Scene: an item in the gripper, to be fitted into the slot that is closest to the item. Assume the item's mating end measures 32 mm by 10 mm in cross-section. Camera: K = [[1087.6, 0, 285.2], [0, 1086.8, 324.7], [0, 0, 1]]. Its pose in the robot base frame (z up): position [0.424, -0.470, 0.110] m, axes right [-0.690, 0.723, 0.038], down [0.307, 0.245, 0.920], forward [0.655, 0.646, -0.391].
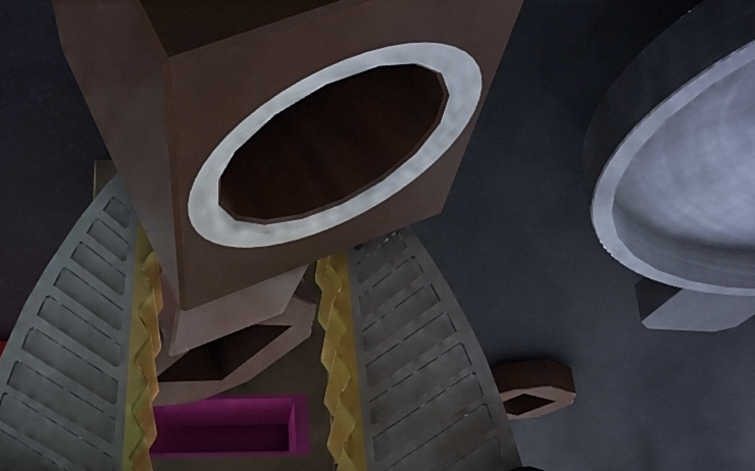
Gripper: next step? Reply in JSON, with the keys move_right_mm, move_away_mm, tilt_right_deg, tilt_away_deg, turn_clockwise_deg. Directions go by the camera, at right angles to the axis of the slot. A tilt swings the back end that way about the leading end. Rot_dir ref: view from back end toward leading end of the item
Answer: {"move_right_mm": 0.5, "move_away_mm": -0.2, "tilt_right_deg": 0, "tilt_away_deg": 0, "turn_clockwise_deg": 22}
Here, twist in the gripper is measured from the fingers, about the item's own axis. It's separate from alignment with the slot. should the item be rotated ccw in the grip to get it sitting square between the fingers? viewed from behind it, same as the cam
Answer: no
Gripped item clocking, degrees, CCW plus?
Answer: +22°
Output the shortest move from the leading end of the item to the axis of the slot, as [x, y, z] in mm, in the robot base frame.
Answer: [-0.3, 0.4, 0.2]
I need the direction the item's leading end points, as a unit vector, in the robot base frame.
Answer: [0.76, 0.65, 0.00]
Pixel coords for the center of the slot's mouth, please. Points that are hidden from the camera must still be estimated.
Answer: [212, 425]
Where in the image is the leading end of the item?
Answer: [210, 367]
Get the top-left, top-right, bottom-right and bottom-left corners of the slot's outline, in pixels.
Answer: [128, 400], [293, 398], [296, 450], [127, 453]
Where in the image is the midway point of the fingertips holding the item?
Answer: [240, 195]
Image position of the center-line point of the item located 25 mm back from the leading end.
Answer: [209, 308]
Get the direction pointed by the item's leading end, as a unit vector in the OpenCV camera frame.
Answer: [-0.06, 0.39, 0.92]
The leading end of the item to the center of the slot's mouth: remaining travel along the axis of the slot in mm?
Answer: 32 mm
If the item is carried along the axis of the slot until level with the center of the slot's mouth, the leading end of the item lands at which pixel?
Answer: [209, 424]
